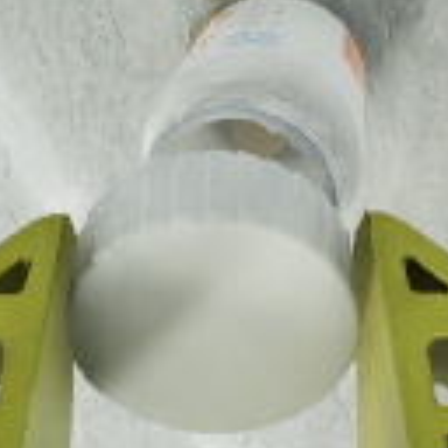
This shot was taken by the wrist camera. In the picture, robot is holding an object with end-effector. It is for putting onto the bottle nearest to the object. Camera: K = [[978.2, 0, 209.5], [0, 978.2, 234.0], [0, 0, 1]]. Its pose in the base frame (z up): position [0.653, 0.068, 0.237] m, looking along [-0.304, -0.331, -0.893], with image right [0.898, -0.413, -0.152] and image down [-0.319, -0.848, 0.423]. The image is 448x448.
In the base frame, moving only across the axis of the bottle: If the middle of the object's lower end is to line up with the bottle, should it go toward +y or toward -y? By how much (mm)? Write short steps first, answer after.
Move to the right ≈ 0.2 mm, along [0.76, -0.65, 0.00]
Move away from the viewer ≈ 1.9 mm, along [-0.65, -0.76, 0.00]
y: 0.2 × -0.65 + 1.9 × -0.76 = -1.6 mm
Final answer: -y, 1.6 mm
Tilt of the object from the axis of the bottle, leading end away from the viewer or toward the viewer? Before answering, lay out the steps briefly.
Leading end at (213,267)
10 mm back along its center line: (213,311)
If it were straight, that would be at (203,299)
The difference has a component of 9.4 px away from the viewer
At about 6.11 px/mm, that's 9.4 / 6.11 = 1.5 mm
Its back end leans asin(1.5 / 10) = 9° that way, so its leading end points toward the viewer
Final answer: Toward
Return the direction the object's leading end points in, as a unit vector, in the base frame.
[-0.04, 0.24, -0.97]
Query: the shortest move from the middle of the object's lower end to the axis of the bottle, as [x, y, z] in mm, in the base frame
[-1.1, -1.6, 0.0]
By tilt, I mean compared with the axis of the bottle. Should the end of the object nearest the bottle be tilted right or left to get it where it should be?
right
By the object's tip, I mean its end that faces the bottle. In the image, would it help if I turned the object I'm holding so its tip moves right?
Yes
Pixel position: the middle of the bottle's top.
(236,203)
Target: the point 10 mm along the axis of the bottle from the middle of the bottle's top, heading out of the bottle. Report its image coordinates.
(228,226)
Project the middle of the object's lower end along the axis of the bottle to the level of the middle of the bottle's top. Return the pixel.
(238,193)
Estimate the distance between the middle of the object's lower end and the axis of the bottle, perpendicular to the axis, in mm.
1.9 mm
